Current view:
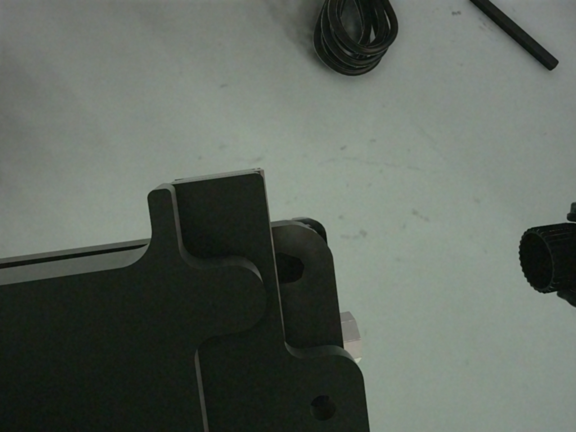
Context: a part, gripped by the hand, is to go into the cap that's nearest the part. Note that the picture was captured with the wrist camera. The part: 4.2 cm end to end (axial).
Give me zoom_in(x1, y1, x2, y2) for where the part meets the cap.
zoom_in(276, 130, 576, 430)
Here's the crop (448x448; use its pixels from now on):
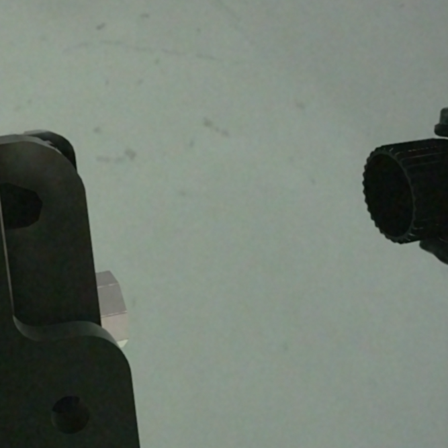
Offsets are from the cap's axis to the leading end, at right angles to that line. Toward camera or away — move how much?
7.4 mm toward the camera.
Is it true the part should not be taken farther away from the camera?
Yes
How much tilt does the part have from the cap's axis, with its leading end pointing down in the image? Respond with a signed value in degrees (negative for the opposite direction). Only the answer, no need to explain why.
0
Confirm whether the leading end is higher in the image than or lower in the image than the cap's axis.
Lower
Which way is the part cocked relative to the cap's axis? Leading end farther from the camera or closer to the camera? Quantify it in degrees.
0°
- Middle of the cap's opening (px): (388, 195)
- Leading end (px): (116, 308)
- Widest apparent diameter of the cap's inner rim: 85 px
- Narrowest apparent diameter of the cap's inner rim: 45 px
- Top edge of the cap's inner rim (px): (377, 154)
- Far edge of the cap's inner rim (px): (366, 200)
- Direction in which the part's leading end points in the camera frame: [0.97, -0.16, 0.19]
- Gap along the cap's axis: 45.4 mm
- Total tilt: 0°
